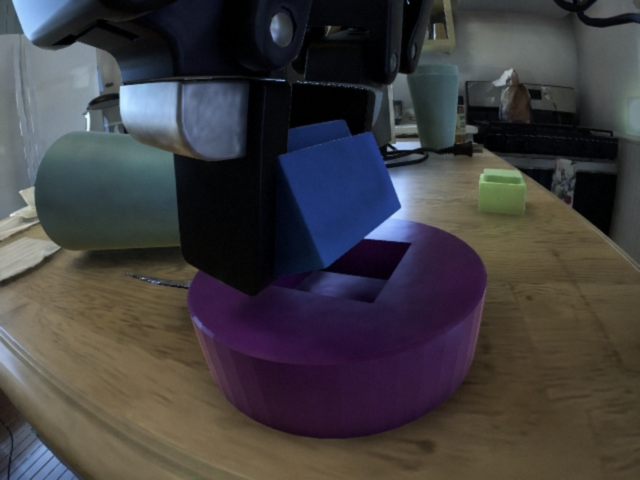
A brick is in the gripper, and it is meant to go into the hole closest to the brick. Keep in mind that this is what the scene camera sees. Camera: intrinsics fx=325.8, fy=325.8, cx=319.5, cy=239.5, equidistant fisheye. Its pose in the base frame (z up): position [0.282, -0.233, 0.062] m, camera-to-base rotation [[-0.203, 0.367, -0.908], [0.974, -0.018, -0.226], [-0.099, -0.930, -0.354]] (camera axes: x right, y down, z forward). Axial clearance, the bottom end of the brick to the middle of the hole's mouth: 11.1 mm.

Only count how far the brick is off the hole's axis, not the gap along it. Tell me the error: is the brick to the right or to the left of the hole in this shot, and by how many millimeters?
To the left, 4.9 millimeters
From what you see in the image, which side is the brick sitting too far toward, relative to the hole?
The left
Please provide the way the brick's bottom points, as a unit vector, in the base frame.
[0.10, 0.32, -0.94]
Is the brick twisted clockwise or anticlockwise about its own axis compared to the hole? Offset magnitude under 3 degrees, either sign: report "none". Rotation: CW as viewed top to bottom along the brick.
Clockwise
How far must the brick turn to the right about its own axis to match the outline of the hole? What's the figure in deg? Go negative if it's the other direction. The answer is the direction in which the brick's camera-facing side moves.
7.8
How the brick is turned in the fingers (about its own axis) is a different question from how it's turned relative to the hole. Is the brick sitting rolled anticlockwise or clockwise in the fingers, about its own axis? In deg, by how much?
5.3 degrees clockwise
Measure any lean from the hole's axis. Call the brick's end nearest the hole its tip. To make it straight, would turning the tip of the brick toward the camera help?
No
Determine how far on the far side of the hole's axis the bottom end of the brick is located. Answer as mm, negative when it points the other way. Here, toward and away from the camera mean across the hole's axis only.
-15.5
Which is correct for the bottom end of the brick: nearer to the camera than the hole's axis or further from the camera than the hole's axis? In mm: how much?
15.5 mm nearer
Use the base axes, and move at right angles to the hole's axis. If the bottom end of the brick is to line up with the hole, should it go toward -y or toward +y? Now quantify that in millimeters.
1.2 mm +y
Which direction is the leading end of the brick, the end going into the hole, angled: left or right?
right
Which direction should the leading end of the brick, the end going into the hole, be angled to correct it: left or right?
left
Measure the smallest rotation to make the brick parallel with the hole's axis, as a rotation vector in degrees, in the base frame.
[-19, 6, 0]
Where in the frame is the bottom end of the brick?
(313, 246)
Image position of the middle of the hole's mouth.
(334, 260)
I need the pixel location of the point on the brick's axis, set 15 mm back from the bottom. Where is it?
(286, 184)
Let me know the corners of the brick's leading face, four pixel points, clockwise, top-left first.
(223, 285), (305, 234), (402, 207), (326, 268)
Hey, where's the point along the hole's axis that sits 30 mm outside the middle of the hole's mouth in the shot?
(324, 153)
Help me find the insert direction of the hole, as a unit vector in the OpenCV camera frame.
[0.10, 0.93, 0.35]
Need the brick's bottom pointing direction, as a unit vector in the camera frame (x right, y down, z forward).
[0.39, 0.91, 0.17]
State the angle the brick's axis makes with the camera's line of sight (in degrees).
79.5
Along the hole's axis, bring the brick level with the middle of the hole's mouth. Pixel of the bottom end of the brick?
(318, 289)
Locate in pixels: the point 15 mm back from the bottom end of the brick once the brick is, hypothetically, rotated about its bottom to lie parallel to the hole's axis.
(305, 180)
